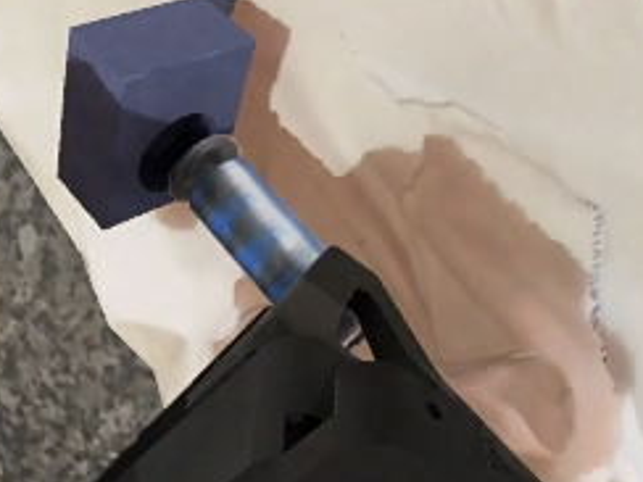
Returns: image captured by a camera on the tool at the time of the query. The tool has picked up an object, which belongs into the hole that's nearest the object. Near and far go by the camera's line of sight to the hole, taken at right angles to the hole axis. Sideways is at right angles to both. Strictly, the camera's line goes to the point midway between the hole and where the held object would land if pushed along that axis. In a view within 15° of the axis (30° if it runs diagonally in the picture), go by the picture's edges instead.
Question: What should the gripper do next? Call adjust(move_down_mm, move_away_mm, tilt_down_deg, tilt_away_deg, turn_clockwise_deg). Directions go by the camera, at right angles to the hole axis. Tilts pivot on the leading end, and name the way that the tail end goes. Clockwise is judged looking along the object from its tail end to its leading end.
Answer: adjust(2.0, -2.2, -4, -9, 0)

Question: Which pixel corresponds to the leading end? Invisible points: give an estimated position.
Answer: (198, 162)

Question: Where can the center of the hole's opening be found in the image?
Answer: (178, 153)

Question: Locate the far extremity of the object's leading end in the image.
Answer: (210, 173)

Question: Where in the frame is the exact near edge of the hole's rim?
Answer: (158, 133)

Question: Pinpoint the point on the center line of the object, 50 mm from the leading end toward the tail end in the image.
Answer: (331, 313)

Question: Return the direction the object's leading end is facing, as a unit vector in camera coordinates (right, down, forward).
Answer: [-0.66, -0.72, 0.23]

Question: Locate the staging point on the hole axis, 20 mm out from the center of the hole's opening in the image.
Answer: (228, 203)

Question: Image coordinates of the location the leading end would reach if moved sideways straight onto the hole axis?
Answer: (189, 165)
